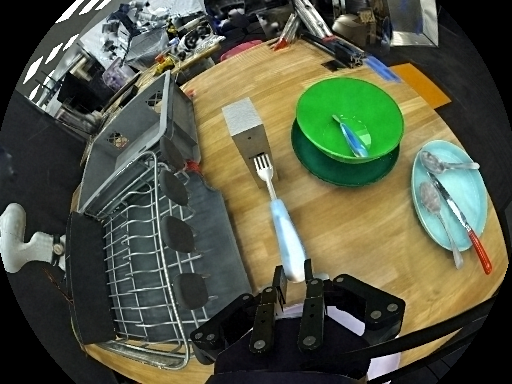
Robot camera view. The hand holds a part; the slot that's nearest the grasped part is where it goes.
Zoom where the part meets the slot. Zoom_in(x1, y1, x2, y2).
zoom_in(210, 120, 310, 220)
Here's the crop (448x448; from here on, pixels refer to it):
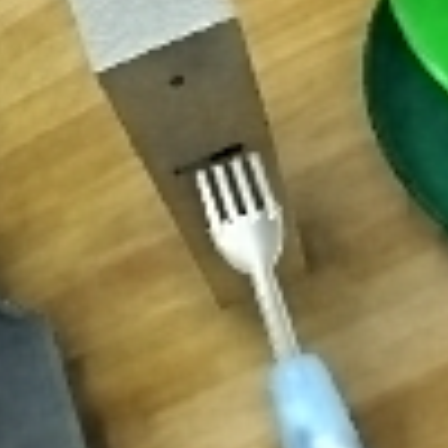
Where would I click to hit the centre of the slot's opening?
[208, 159]
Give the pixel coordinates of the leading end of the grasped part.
[225, 162]
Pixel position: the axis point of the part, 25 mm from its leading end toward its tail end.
[253, 245]
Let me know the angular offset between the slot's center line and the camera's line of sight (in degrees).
54
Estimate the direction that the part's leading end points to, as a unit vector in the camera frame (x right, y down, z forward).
[-0.26, -0.90, 0.34]
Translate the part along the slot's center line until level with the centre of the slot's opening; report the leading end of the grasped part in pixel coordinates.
[221, 152]
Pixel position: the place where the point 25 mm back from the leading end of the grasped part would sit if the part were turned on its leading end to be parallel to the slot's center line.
[258, 239]
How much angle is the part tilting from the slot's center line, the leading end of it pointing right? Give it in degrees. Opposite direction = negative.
4
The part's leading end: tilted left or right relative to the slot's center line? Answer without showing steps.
Right
